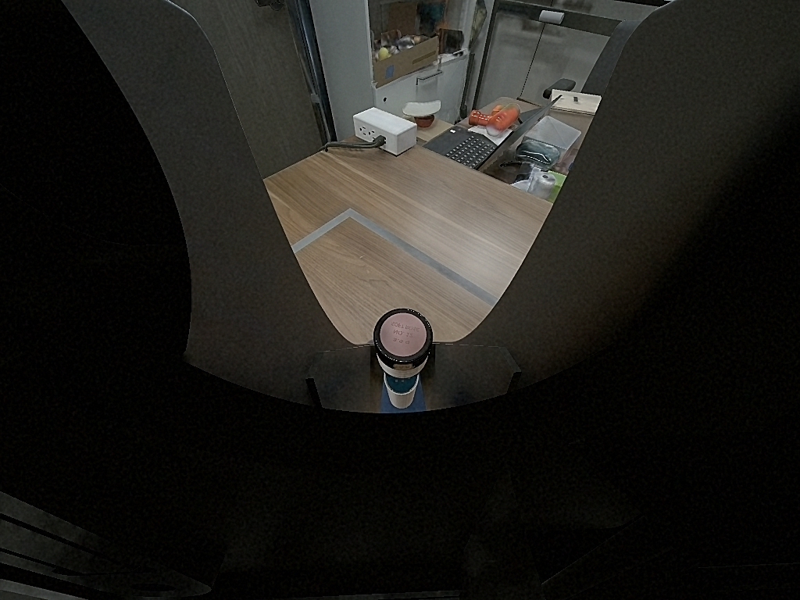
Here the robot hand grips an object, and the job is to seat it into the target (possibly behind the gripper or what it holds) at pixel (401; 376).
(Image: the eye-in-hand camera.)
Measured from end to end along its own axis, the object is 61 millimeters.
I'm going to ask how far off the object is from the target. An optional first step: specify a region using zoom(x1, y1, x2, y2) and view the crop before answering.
zoom(340, 320, 440, 420)
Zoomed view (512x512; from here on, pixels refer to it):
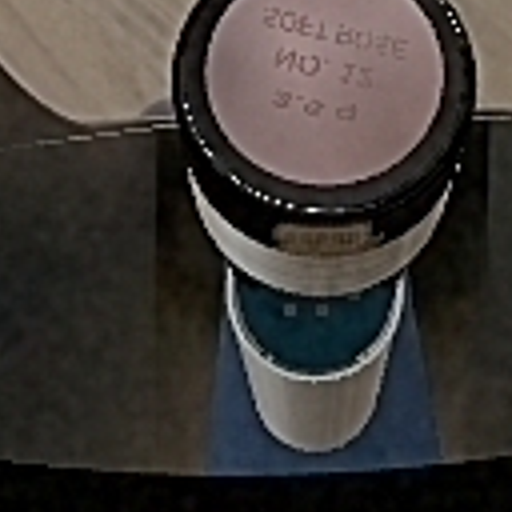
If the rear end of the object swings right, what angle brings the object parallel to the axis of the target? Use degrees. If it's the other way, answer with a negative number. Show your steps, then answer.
Leading end at (315,289)
50 mm back along its center line: (322,127)
If it were straight, that would be at (314,106)
The difference has a component of 7.1 px right
At about 14.76 px/mm, that's 7.1 / 14.76 = 0.5 mm
Its rear end leans asin(0.5 / 50) = 1° that way, so its leading end points left
=> -1
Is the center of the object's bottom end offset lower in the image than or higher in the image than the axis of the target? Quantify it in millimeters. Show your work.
Leading end at (315,289), target at (314,288)
Gap along the axis ≈ 5.9 mm
Pushed straight in, it lands at (315,303)
Its miss has a component of 15.3 px toward the bottom of the picture
Scale that way ≈ 9.53 px/mm
Offset = 15.3 / 9.53 = 1.6 mm
=> 1.6 mm lower
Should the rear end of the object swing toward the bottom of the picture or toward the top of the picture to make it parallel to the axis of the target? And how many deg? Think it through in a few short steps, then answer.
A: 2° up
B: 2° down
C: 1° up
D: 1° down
Leading end at (315,289)
50 mm back along its center line: (322,127)
If it were straight, that would be at (314,106)
The difference has a component of 20.3 px toward the bottom of the picture
At about 13.98 px/mm, that's 20.3 / 13.98 = 1.5 mm
Its rear end leans asin(1.5 / 50) = 2° that way, so its leading end points toward the top of the picture
=> A
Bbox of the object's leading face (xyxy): [238, 213, 392, 371]
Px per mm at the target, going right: 9.3
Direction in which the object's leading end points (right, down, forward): [0.00, 0.50, 0.87]
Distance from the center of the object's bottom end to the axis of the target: 1.6 mm
